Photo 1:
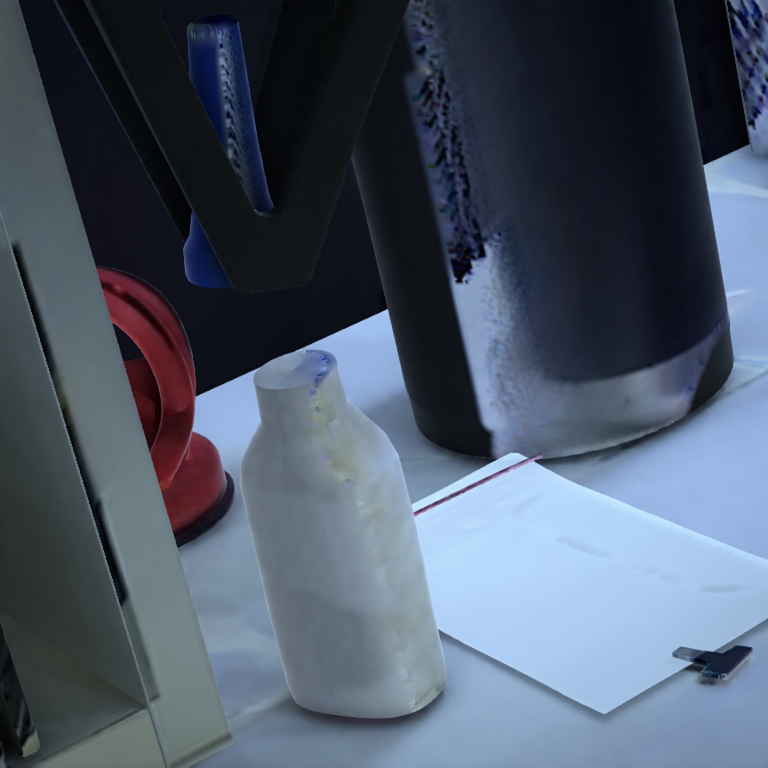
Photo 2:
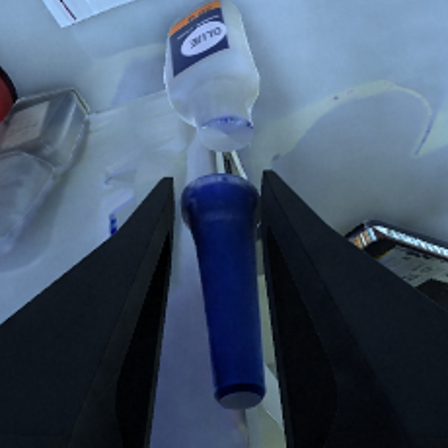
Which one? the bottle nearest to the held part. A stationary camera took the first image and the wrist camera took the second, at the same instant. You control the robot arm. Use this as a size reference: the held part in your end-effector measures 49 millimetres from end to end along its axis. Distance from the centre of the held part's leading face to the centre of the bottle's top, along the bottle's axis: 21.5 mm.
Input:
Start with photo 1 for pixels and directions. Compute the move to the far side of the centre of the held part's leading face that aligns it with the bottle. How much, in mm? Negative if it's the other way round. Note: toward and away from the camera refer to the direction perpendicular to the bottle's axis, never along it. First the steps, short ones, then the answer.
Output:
Photo 1: leading end at [241, 269], bottle at [294, 368]
Photo 2: leading end at [219, 199], bottle at [226, 134]
Let g be the gap along the axis, d the offset away from photo 1's camera, and s the offset to the right in photo 1
s ≈ -5.1 mm
In photo 1 it looks 21.2 mm out along the axis: 0.93 g + 0.36 d = 21.2
In photo 2 it looks -4.6 mm across the axis (right is positive): -0.96 d + 0.27 s = -4.6
Solving: g = 21.5 mm, d = 3.4 mm
Final answer: -3.4
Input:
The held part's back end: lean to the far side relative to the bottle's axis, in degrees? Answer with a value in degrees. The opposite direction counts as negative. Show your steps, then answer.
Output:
If it were straight, the held part would be seen about 71° from end-on
It's seen about 72° from end-on
Its back end leans 72 - 71 = 1° to the far side, so its leading end points to the near side
Final answer: 1
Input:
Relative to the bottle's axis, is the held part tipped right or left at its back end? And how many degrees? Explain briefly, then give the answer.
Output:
Leading end at [241, 269]
30 mm back along its center line: [218, 120]
If it were straight, that would be at [203, 124]
The difference has a component of 15.7 px right
At about 5.27 px/mm, that's 15.7 / 5.27 = 3.0 mm
Its back end leans asin(3.0 / 30) = 6° that way, so its leading end points left
Final answer: 6 deg right
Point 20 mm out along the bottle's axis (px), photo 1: [270, 274]
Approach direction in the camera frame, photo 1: [0.22, 0.90, 0.37]
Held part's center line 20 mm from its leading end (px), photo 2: [226, 261]
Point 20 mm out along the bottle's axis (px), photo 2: [233, 184]
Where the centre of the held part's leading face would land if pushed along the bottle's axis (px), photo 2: [213, 145]
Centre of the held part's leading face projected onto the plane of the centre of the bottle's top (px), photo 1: [268, 369]
